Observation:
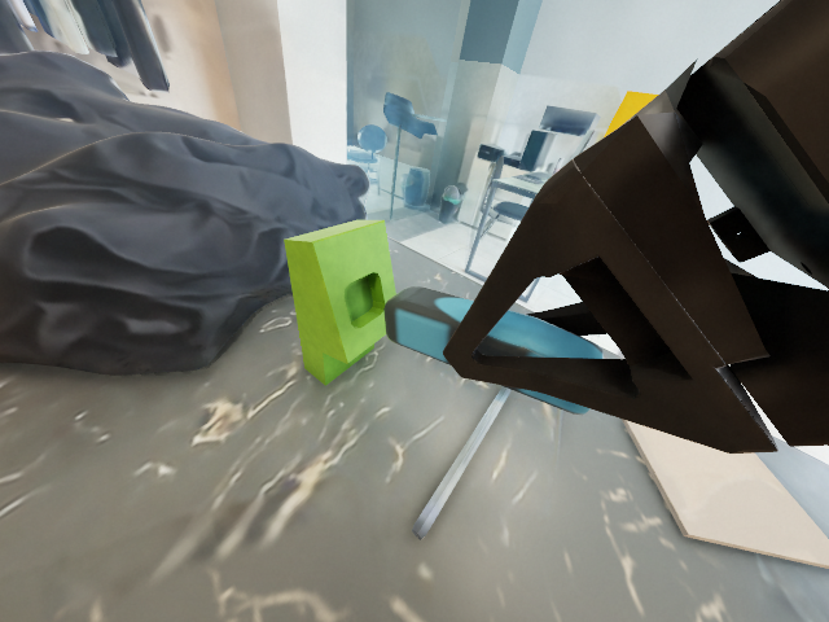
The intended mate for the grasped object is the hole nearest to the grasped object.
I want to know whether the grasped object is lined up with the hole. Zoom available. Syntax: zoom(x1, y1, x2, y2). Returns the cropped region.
zoom(300, 150, 550, 400)
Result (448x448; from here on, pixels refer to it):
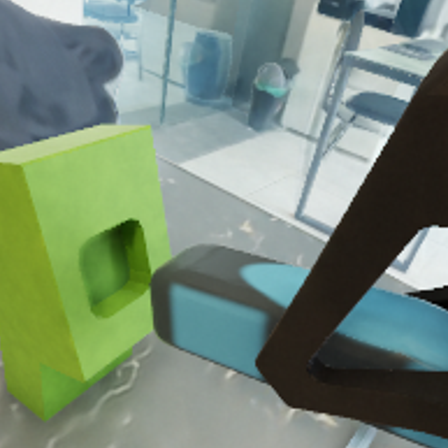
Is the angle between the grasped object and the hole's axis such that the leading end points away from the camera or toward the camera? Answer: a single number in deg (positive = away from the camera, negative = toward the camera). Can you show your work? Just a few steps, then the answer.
If it were straight, the grasped object would be seen about 52° from end-on
It's seen about 59° from end-on
Its tail end leans 59 - 52 = 7° away from the camera, so its leading end points toward the camera
Final answer: -7
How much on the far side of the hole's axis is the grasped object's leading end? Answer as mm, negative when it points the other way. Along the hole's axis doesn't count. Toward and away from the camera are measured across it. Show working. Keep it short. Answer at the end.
Leading end at [171, 287], hole at [118, 268]
Gap along the axis ≈ 17.7 mm
Pushed straight in, it lands at [128, 276]
Its miss has a component of 11.5 px away from the camera
Scale that way ≈ 2.25 px/mm
Offset = 11.5 / 2.25 = 5.1 mm
Final answer: 5.1
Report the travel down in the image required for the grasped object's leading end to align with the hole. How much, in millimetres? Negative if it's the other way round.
-1.5
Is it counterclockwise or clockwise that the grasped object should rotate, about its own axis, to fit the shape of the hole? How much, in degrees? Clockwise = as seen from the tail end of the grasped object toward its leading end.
0°
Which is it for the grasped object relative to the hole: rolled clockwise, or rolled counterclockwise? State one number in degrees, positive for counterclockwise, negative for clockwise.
0
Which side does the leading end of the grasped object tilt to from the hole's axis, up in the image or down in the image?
Up
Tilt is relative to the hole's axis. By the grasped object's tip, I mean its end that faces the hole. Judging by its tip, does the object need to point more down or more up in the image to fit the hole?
down
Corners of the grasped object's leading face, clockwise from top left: [143, 272], [191, 239], [193, 299], [149, 337]
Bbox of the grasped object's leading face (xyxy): [143, 239, 193, 337]
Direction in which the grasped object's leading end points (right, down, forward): [-0.85, -0.27, 0.46]
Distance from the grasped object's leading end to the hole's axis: 5.3 mm
